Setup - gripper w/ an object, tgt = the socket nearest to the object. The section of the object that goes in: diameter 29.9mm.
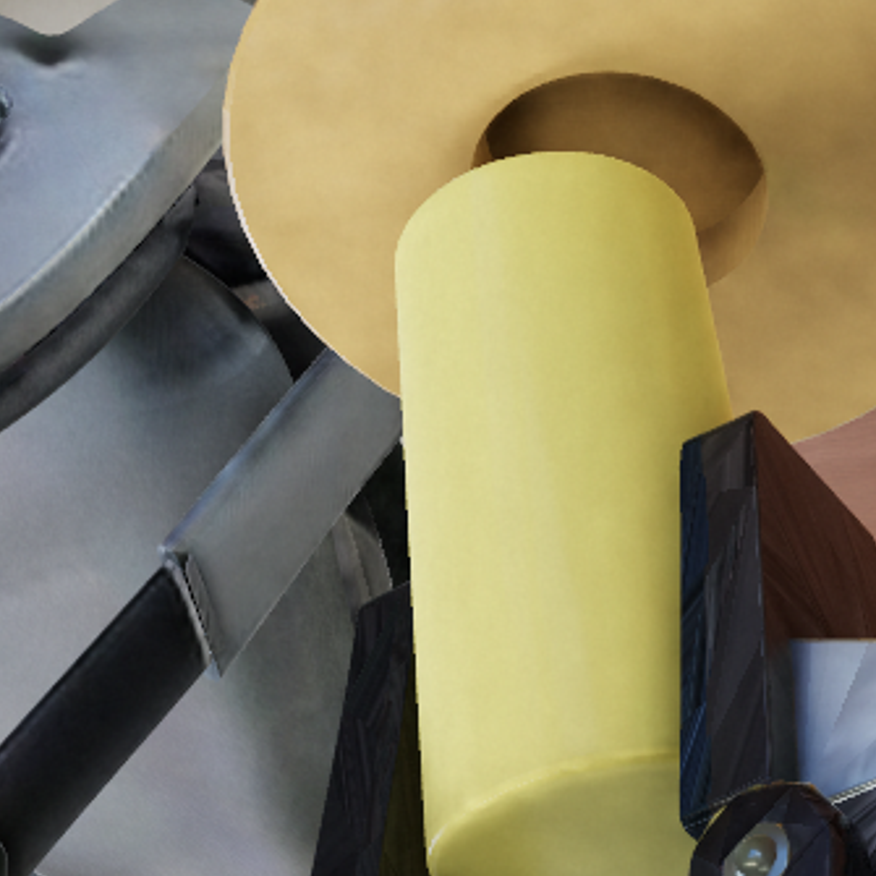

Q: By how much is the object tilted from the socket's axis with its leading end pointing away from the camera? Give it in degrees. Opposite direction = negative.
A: -7
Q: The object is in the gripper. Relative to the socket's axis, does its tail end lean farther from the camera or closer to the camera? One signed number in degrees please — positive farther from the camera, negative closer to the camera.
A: 7
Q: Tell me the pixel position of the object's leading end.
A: (546, 252)
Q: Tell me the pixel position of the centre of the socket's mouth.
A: (618, 193)
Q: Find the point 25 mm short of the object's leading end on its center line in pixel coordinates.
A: (573, 462)
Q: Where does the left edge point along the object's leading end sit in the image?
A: (394, 254)
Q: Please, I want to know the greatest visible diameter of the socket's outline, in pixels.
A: 299
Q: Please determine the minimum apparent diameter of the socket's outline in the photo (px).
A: 230
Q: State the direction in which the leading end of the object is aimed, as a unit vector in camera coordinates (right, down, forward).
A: [-0.14, -0.70, 0.70]
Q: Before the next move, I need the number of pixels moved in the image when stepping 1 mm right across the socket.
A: 9.6
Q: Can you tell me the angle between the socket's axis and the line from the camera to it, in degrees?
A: 40
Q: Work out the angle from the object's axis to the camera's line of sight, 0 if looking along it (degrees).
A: 50
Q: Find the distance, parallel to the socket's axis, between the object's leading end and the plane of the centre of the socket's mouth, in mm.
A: 10.1 mm
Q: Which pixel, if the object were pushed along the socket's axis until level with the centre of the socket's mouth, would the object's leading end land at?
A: (557, 187)
